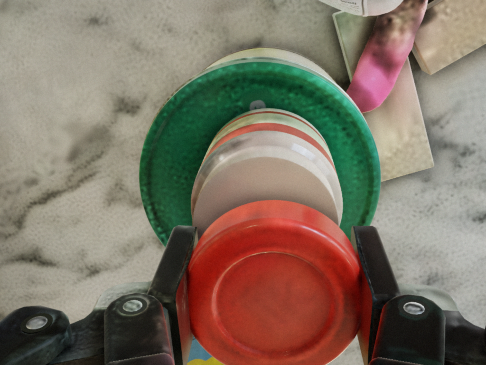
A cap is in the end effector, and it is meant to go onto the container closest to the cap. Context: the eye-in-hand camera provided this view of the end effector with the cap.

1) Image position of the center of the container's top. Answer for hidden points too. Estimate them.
x=265, y=227

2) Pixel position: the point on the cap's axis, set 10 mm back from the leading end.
x=273, y=297

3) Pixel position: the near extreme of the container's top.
x=267, y=155

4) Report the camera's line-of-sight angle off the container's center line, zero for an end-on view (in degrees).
23°

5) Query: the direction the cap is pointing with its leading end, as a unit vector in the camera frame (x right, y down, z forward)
[0.07, -0.35, 0.93]

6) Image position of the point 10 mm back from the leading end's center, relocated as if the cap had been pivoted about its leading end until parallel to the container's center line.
x=273, y=296

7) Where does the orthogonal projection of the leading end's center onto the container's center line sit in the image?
x=264, y=240

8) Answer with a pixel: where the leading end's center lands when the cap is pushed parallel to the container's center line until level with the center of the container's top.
x=274, y=261

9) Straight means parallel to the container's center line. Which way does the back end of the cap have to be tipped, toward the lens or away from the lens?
Toward the lens

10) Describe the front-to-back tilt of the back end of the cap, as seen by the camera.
Leaning away from the camera

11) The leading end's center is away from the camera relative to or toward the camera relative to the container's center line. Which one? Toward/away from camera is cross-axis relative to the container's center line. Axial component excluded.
Away

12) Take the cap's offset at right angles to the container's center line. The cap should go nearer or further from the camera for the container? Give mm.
Nearer, 10 mm.

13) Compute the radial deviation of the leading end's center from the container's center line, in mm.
11 mm
